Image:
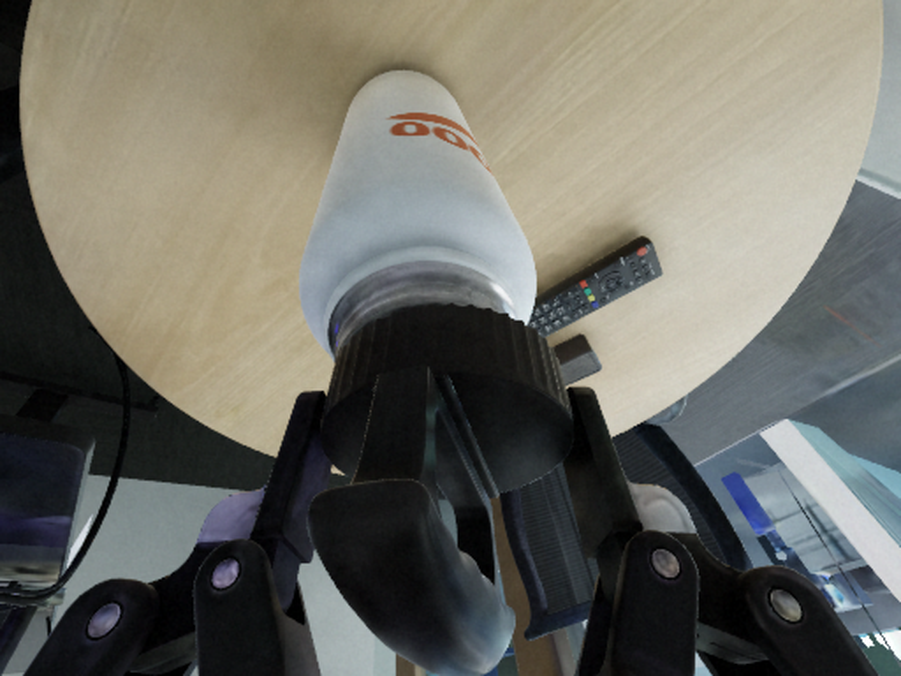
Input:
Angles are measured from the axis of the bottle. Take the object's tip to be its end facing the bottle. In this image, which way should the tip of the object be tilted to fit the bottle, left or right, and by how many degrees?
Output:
Left, 5.7 degrees

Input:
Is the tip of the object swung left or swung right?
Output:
It's swung right.

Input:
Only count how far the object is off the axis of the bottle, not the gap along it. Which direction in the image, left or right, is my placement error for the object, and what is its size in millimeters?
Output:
Right, 5 mm

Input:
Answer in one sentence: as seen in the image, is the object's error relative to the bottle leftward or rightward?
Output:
Its error is rightward.
